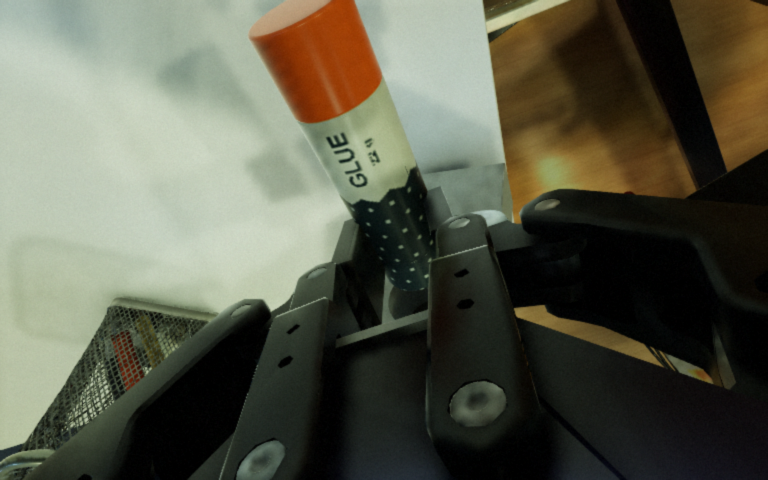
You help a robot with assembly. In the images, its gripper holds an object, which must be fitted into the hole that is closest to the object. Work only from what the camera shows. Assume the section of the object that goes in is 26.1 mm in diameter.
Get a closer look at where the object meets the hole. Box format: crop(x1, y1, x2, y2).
crop(130, 30, 570, 470)
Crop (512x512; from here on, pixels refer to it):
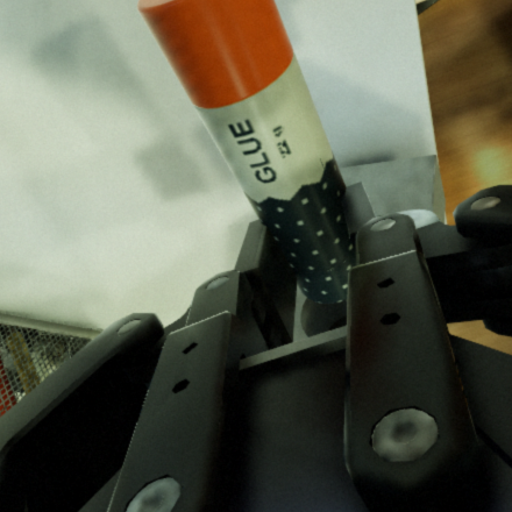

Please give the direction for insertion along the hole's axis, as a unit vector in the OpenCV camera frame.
[0.35, 0.65, 0.67]

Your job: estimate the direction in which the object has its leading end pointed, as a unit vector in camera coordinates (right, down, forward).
[0.36, 0.65, 0.66]

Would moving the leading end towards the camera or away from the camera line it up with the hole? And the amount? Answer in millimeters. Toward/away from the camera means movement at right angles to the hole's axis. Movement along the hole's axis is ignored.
4.6 mm away

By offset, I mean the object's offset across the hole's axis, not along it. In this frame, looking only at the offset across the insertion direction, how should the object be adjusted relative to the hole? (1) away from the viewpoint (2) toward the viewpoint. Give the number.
1

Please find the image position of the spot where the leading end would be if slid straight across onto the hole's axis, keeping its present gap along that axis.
[319, 268]

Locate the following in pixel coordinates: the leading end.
[335, 271]

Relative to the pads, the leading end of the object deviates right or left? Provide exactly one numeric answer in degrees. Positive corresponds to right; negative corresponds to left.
1

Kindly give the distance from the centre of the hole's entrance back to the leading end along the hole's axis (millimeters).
24.5

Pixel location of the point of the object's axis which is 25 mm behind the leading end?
[309, 219]

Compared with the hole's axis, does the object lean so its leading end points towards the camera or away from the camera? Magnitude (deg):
1 degree towards

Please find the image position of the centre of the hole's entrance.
[340, 309]

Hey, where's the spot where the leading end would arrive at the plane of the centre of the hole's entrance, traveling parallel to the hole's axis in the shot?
[355, 313]
